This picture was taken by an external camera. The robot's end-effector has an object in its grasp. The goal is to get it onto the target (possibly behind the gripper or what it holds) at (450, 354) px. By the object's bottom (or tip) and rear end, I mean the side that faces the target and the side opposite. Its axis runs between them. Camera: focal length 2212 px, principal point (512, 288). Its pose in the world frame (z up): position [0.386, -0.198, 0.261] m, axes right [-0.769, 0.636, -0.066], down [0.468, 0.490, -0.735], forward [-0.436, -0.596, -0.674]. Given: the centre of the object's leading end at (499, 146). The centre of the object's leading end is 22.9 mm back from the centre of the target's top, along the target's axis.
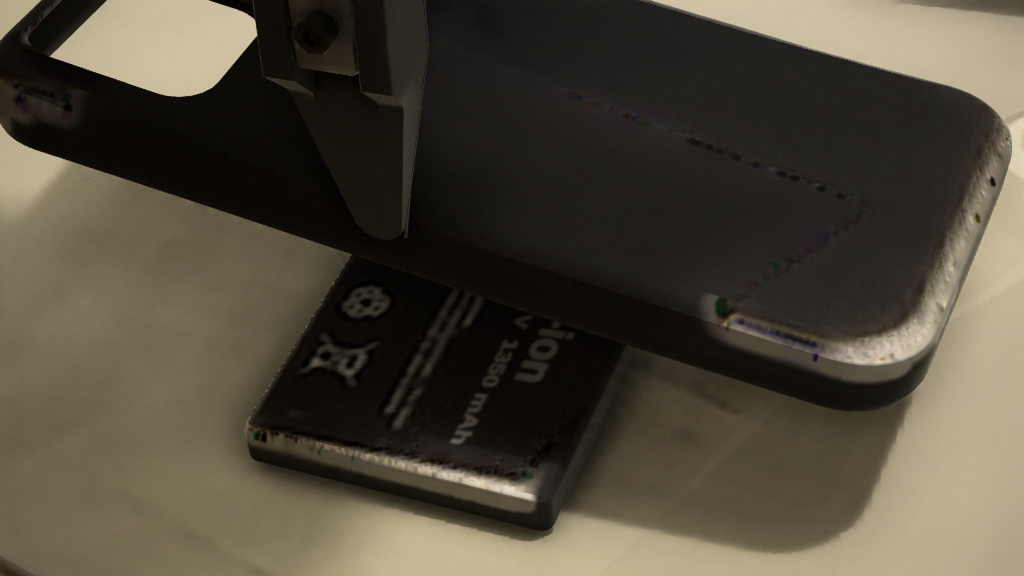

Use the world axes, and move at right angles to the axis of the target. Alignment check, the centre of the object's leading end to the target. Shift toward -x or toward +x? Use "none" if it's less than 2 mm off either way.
+x
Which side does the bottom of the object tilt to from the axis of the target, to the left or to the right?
left
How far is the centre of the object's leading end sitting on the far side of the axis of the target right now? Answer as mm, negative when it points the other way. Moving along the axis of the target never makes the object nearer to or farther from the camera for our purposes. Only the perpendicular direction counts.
+24.3
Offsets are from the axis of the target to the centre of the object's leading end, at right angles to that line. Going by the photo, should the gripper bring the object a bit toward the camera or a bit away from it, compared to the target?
A bit toward the camera, 24.3 mm.
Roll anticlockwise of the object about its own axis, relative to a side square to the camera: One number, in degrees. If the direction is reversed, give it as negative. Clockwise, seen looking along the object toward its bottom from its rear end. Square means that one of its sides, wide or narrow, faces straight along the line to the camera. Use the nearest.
-17
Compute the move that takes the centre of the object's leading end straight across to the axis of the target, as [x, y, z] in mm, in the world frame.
[23.4, 13.3, 0.0]
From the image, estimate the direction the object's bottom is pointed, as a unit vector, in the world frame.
[0.12, -0.10, -0.99]
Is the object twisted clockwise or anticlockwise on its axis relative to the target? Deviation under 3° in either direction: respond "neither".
neither
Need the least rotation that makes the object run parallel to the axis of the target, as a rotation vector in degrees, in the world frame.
[6, 7, 0]
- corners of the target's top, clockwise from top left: (365, 224), (654, 283), (548, 503), (235, 428)
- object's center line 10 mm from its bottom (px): (504, 98)
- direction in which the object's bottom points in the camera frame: [-0.09, 0.74, 0.67]
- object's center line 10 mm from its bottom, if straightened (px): (494, 98)
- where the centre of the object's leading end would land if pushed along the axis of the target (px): (508, 250)
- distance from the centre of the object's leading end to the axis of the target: 26.9 mm
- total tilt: 9°
